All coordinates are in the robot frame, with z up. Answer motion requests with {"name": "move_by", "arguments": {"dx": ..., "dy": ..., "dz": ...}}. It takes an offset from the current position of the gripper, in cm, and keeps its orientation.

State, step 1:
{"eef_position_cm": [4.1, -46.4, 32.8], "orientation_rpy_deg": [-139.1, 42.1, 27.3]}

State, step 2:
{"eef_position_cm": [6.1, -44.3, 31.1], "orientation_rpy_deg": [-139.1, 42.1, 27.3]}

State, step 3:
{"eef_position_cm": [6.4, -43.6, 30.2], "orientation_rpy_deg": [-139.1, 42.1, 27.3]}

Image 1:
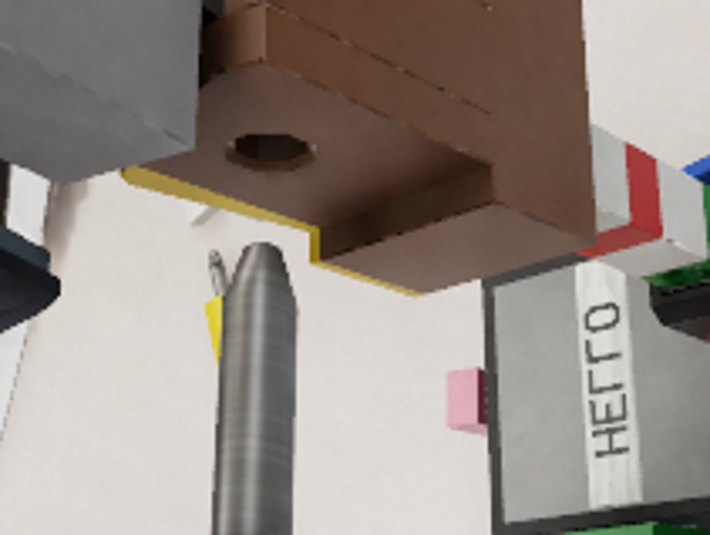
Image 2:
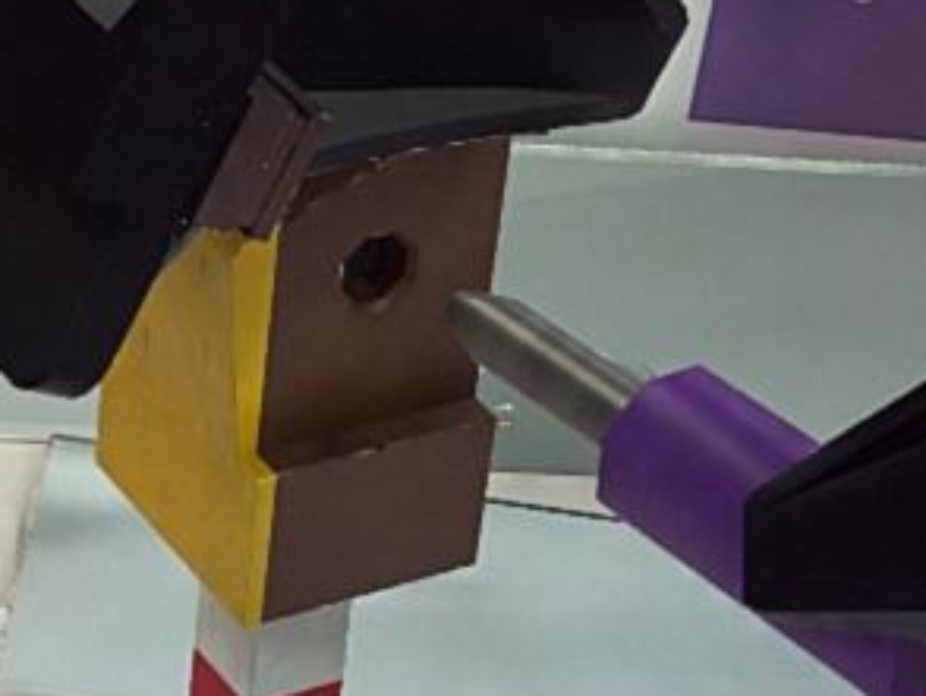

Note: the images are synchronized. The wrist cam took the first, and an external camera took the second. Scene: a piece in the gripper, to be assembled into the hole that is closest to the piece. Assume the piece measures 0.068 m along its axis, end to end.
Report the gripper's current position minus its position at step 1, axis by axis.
[2.3, 2.8, -2.6]

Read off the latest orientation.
[-139.1, 42.1, 27.3]
